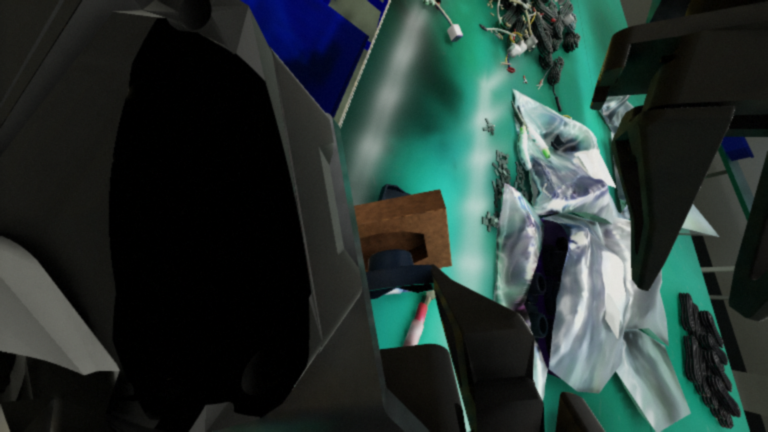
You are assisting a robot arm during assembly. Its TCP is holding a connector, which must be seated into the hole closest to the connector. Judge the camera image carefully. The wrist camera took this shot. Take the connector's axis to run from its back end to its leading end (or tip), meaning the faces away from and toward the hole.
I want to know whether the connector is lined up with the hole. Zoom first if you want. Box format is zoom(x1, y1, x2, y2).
zoom(310, 170, 480, 340)
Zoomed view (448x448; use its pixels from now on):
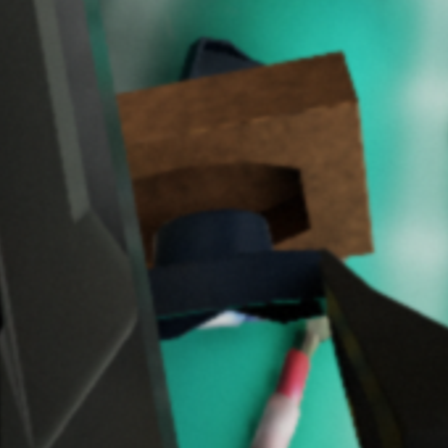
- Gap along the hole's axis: 7.0 mm
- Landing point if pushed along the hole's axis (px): [209, 205]
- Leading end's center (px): [210, 225]
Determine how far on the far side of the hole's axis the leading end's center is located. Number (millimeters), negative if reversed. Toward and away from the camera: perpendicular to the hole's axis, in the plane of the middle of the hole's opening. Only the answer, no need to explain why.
-4.4
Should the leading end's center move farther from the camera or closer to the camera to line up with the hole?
Farther
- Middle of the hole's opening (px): [199, 216]
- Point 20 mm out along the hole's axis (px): [198, 279]
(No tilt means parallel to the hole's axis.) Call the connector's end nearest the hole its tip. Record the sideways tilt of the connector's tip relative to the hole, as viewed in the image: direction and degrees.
Left, 6°
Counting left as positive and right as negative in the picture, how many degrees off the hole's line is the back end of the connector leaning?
-6°
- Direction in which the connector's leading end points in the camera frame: [-0.09, -0.87, 0.48]
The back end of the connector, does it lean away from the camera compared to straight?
Yes
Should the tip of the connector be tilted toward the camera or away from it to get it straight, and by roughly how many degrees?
Away from the camera, 23°
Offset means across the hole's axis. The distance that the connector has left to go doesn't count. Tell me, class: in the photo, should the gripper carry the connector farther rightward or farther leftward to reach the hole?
It should carry it farther leftward.
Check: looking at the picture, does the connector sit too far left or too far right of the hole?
Too far right
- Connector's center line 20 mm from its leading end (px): [218, 306]
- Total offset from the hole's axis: 5.1 mm
